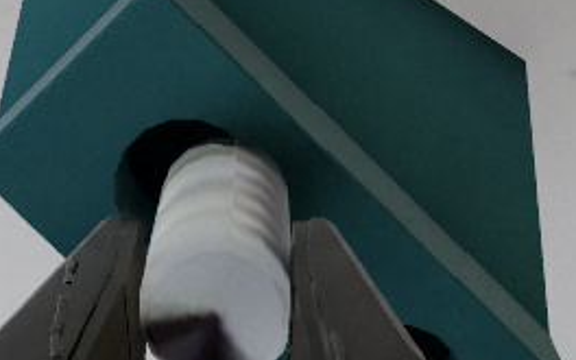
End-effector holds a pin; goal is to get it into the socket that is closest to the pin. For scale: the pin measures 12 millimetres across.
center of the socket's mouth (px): (185, 188)

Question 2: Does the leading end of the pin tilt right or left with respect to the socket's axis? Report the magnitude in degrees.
0 degrees
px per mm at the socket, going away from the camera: 10.0
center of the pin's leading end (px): (225, 195)
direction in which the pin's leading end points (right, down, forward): [0.01, -0.12, 0.99]
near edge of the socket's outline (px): (196, 118)
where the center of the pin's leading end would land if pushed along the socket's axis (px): (225, 192)
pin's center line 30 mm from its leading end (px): (217, 287)
